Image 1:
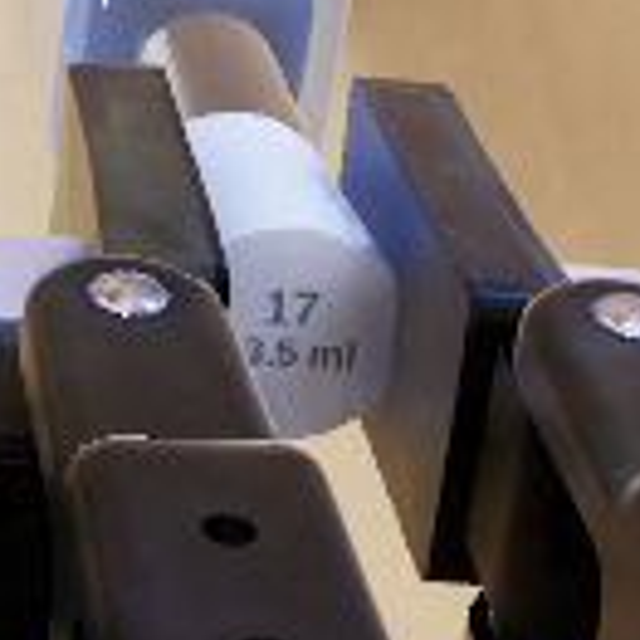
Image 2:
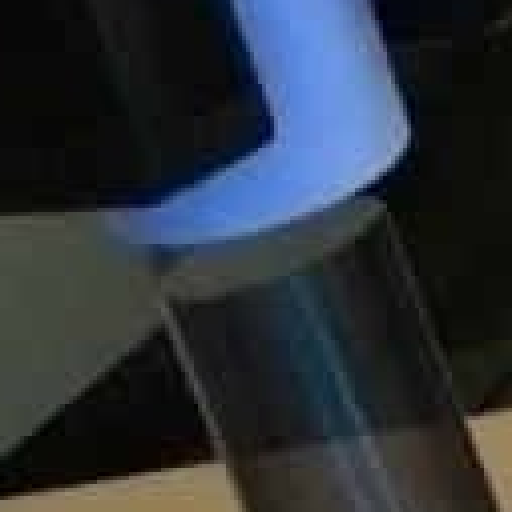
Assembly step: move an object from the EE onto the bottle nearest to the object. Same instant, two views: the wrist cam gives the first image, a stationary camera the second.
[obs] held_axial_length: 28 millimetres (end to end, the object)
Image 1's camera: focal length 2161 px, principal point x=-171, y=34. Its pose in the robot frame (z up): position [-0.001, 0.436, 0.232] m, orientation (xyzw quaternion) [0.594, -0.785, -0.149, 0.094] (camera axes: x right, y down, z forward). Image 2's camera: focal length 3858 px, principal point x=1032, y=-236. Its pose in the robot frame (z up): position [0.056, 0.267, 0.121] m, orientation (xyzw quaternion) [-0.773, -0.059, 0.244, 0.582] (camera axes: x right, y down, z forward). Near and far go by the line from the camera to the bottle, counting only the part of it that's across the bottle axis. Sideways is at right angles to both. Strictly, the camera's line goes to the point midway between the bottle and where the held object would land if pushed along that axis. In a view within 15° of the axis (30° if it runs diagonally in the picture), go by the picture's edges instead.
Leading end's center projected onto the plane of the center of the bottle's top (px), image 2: x=281, y=233

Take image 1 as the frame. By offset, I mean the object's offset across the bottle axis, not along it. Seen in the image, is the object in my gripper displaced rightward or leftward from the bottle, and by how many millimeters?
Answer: Leftward, 1.9 mm

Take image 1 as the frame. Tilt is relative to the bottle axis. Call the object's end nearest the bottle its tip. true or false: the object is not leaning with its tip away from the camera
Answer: false
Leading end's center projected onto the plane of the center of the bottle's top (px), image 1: x=223, y=194

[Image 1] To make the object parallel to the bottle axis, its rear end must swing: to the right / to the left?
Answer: Left

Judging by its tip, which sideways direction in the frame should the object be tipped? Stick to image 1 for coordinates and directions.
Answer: Right
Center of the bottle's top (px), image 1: x=244, y=185
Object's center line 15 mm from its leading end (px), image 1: x=259, y=274
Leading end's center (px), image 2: x=260, y=177

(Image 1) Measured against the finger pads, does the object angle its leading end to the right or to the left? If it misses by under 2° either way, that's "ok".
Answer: ok

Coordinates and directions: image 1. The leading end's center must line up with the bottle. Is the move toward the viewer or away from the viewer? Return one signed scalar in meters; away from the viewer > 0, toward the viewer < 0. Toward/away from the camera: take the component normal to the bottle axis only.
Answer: -0.0002
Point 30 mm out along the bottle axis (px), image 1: x=308, y=359
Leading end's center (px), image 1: x=229, y=212
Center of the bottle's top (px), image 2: x=269, y=246

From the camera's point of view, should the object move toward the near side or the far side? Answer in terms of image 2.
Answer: Toward the near side.

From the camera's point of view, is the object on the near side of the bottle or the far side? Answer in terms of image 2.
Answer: The far side.
